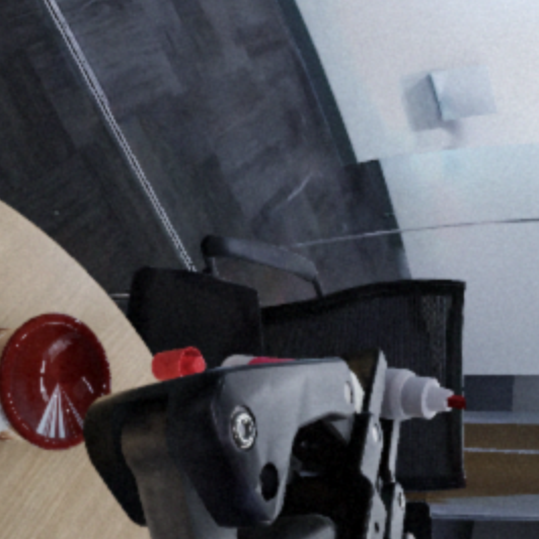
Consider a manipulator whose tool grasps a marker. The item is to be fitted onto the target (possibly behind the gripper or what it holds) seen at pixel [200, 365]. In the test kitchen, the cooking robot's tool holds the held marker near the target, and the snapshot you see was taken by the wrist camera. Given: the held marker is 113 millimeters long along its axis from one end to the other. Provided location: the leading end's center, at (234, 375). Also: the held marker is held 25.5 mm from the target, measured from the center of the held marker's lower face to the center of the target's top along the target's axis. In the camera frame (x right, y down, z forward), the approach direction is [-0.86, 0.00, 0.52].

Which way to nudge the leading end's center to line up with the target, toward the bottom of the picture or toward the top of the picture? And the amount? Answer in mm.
5.2 mm up
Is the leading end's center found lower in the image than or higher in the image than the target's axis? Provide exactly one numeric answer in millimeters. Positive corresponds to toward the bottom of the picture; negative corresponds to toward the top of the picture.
5.2
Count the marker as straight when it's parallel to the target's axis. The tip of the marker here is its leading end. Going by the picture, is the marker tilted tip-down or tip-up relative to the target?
tip-up
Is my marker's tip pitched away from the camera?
Yes.
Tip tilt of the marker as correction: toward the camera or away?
As correction, the tip should be tilted 16° toward the camera.
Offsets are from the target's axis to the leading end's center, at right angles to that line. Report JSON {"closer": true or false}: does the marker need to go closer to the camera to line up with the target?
{"closer": false}
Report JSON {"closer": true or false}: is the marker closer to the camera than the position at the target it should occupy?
{"closer": true}
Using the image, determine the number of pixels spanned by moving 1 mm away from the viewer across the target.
1.3
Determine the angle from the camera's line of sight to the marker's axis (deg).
38
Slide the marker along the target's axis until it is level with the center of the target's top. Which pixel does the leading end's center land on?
(192, 376)
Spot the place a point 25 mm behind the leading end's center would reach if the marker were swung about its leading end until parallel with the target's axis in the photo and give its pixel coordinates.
(281, 373)
